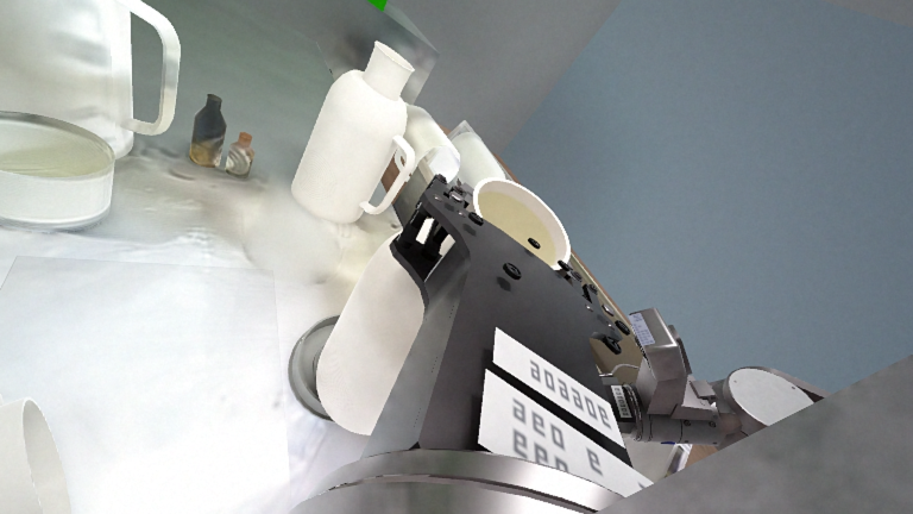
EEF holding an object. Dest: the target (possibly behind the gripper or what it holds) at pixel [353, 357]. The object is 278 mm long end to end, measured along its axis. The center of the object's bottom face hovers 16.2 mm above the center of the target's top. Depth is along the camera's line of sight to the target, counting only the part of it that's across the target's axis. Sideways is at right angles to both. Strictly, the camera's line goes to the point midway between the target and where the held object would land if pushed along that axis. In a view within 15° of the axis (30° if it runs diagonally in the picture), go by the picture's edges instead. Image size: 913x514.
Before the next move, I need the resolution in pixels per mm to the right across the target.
0.8

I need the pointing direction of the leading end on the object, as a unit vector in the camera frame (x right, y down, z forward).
[-0.46, 0.55, 0.69]

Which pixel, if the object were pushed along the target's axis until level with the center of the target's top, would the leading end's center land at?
(371, 376)

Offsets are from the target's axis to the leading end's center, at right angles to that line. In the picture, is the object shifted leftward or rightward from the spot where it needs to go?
It's shifted rightward.

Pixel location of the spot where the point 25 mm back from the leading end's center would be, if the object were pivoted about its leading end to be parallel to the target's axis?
(386, 360)

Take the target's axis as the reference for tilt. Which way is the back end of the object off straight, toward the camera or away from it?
Toward the camera, by 13°.

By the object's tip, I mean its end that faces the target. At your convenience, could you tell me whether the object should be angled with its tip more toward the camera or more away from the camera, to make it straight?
Toward

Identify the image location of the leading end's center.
(377, 370)

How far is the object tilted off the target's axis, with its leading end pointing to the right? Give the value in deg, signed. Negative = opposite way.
1

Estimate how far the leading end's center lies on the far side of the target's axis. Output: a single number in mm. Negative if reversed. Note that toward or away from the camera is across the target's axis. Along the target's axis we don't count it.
-2.6

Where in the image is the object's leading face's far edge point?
(409, 332)

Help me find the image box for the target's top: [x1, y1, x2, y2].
[297, 312, 399, 411]
